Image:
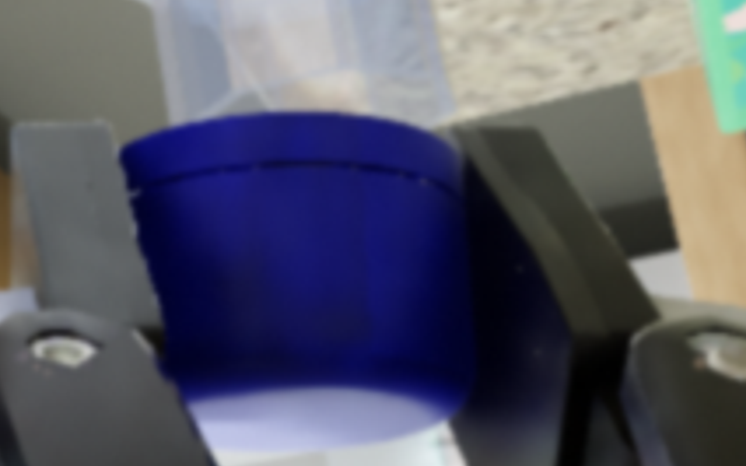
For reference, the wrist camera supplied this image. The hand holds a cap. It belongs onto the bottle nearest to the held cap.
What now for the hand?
Tilt the cap's rear end 7° right, pivoting on its leading end. Shift the cap 4 mm right and 3 mm away from the camera. Then push it straight on.

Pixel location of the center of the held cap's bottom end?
(276, 173)

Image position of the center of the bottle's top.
(315, 124)

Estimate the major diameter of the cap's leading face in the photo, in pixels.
366 px

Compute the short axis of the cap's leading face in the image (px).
117 px

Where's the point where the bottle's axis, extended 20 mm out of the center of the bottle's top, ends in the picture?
(358, 355)

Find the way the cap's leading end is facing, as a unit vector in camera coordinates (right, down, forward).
[0.01, -0.95, 0.30]

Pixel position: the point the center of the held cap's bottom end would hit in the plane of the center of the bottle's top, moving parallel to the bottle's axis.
(267, 121)
